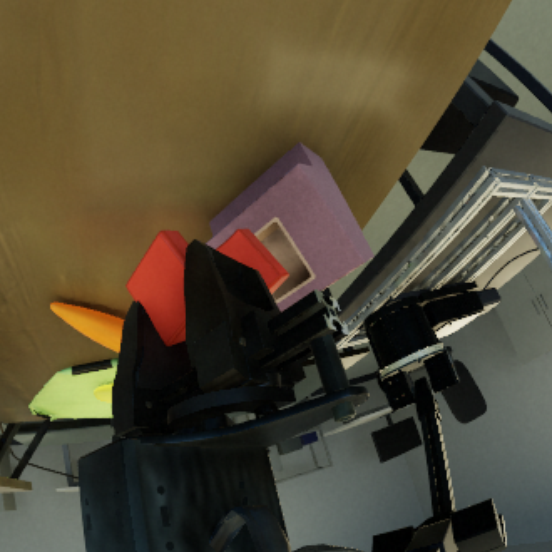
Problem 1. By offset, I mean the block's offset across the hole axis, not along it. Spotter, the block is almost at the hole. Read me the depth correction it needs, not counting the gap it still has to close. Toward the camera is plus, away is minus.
-3.7 mm
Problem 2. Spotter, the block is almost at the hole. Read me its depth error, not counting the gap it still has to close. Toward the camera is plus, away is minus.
+3.7 mm
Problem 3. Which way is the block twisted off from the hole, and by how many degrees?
Counterclockwise, 12°
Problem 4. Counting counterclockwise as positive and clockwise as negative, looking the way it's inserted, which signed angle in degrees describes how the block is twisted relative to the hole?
12°
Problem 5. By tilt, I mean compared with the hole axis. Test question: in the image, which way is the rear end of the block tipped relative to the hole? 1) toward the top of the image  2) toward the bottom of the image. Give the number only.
1
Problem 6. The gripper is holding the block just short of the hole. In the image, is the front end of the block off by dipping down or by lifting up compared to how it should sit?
down
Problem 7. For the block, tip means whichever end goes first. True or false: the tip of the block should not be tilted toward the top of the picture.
False
